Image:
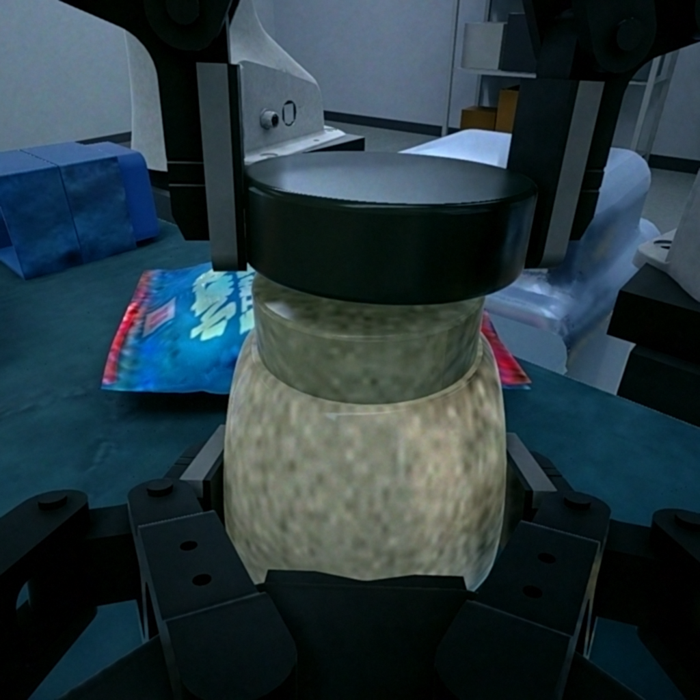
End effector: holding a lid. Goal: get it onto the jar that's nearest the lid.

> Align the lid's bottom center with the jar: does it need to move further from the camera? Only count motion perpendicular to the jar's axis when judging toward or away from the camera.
yes
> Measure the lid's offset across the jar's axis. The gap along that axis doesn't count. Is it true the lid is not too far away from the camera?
Yes
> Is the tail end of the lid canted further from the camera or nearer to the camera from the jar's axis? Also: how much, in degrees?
further, 4.9°
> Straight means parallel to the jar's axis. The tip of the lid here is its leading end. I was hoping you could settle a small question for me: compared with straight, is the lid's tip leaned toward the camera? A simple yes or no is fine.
Yes
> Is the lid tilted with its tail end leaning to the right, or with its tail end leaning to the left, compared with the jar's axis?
right
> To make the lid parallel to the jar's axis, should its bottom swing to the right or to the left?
right
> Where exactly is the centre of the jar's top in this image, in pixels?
[367, 277]
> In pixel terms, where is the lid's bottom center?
[382, 254]
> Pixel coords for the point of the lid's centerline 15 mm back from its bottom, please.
[386, 185]
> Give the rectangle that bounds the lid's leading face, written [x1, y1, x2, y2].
[244, 219, 522, 308]
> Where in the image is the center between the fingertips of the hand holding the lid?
[385, 249]
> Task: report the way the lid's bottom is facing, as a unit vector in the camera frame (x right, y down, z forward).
[-0.04, 0.89, 0.46]
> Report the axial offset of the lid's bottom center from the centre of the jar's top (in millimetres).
7.4 mm
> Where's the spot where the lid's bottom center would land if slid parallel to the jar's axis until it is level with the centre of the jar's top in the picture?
[381, 284]
